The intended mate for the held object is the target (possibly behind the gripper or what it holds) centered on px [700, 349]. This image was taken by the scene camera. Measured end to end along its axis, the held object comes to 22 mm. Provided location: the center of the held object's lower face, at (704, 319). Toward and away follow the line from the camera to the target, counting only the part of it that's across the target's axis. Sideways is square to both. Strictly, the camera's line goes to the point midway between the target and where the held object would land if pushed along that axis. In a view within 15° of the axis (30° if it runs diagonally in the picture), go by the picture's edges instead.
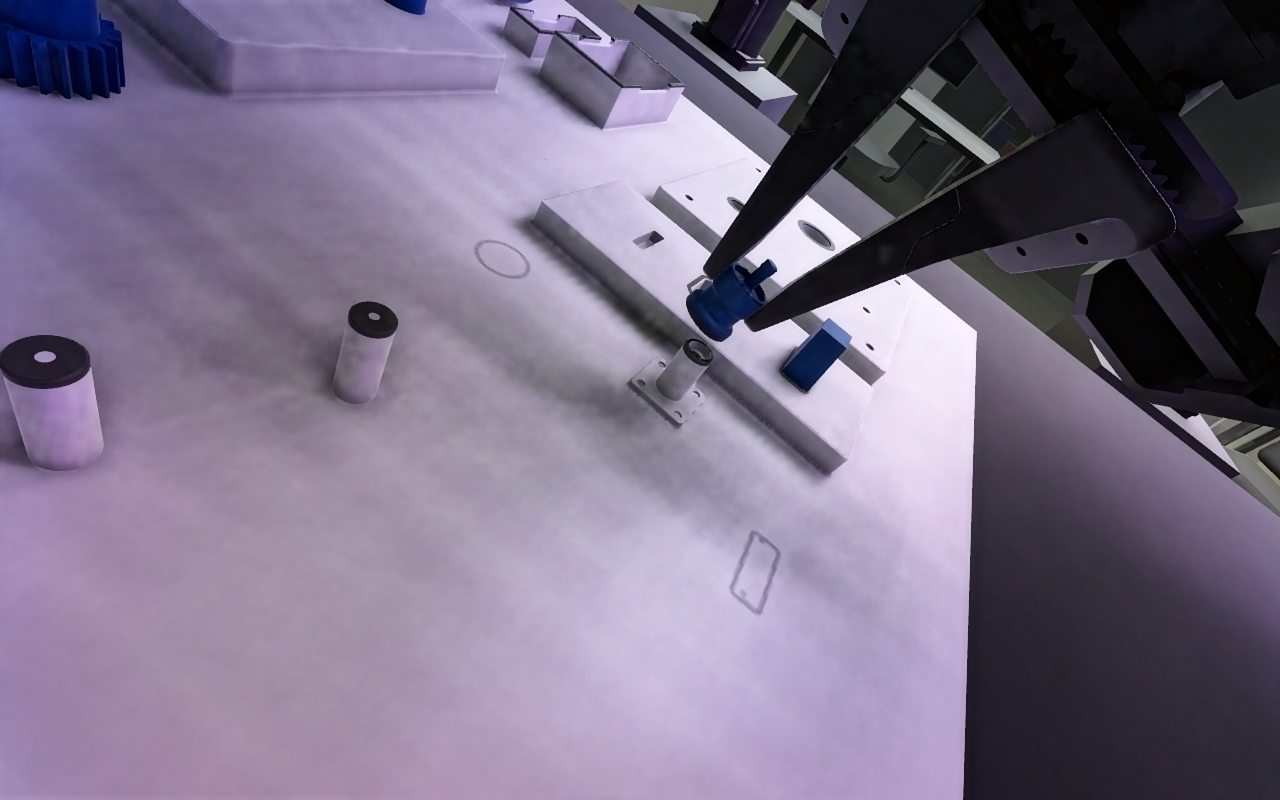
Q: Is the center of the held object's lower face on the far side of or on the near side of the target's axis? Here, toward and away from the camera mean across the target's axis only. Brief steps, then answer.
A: Leading end at (704, 319), target at (700, 349)
Gap along the axis ≈ 3.7 mm
Pushed straight on, it lands at (696, 329)
Its miss has a component of 14.3 px to the far side
Scale that way ≈ 2.0 px/mm
Offset = 14.3 / 2.0 = 7.2 mm
Answer: far side
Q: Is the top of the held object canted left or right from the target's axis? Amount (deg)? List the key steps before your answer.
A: Leading end at (704, 319)
20 mm back along its center line: (767, 269)
If it were straight, that would be at (751, 258)
The difference has a component of 19.4 px right
At about 4.25 px/mm, that's 19.4 / 4.25 = 4.6 mm
Its top leans asin(4.6 / 20) = 13° that way, so its leading end points left
Answer: right, 13°
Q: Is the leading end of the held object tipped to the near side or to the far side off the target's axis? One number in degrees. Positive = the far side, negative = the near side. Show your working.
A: If it were straight, the held object would be seen about 62° from end-on
It's seen about 69° from end-on
Its top leans 69 - 62 = 7° to the far side, so its leading end points to the near side
Answer: -7
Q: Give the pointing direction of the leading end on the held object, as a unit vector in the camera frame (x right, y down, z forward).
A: [-0.68, 0.52, 0.51]
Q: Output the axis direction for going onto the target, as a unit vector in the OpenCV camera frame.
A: [-0.47, 0.63, 0.62]
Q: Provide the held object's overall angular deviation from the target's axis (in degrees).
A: 15°
